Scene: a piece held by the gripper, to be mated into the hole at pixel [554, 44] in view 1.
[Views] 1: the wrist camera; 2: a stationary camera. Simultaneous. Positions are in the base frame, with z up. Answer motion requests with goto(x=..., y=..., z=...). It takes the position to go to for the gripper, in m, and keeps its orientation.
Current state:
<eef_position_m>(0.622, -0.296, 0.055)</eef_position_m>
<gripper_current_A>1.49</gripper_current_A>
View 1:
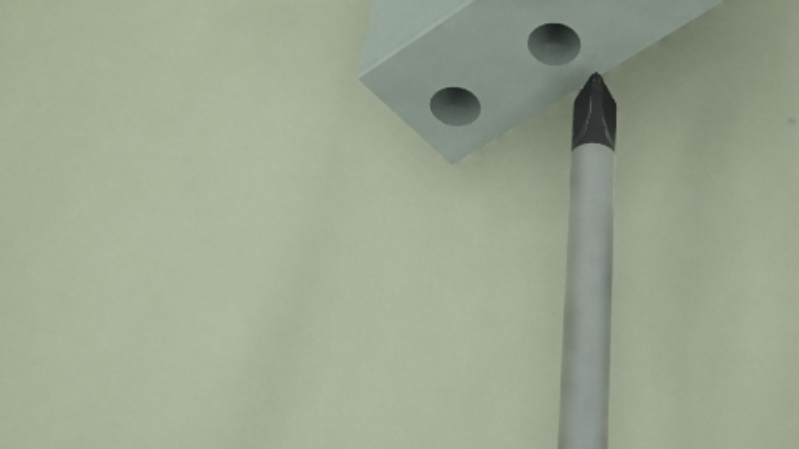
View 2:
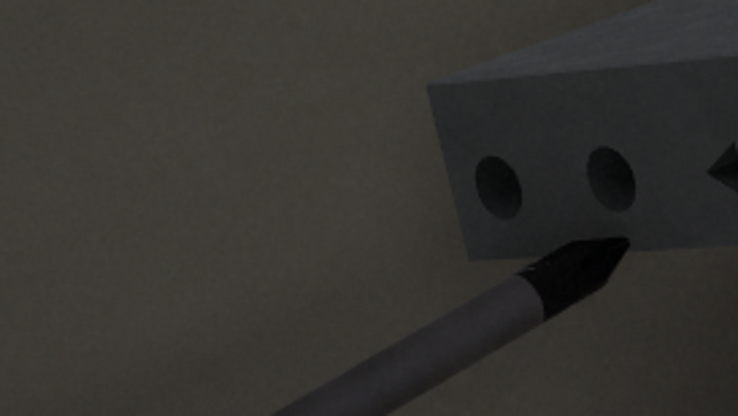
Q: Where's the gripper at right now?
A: (0.622, -0.296, 0.055)
